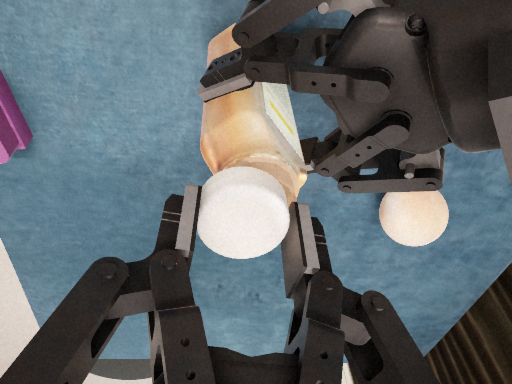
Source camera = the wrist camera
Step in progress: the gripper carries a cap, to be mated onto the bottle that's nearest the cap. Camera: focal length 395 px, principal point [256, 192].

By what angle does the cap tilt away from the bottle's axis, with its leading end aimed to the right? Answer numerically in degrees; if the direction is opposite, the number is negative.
-1
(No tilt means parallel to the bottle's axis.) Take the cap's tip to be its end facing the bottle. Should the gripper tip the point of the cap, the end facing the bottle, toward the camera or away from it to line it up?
Toward the camera
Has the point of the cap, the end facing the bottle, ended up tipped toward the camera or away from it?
Away from it
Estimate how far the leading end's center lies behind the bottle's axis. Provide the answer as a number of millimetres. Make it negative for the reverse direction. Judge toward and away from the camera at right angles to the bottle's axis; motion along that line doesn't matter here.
-5.3
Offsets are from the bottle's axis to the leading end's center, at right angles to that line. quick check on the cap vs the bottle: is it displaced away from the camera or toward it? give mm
toward the camera, 5.3 mm
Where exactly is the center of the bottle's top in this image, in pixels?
[259, 203]
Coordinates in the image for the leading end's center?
[242, 204]
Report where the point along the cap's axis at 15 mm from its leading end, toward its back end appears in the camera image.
[243, 224]
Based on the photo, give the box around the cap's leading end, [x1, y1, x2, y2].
[198, 165, 286, 237]
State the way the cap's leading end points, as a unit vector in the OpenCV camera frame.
[-0.07, -0.56, 0.82]
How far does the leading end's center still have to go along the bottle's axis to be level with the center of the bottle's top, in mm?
4.9 mm
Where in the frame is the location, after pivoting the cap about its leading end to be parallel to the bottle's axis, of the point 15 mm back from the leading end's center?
[242, 228]
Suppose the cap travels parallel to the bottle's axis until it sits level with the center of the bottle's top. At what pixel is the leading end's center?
[241, 196]
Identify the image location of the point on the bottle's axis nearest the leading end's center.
[260, 211]
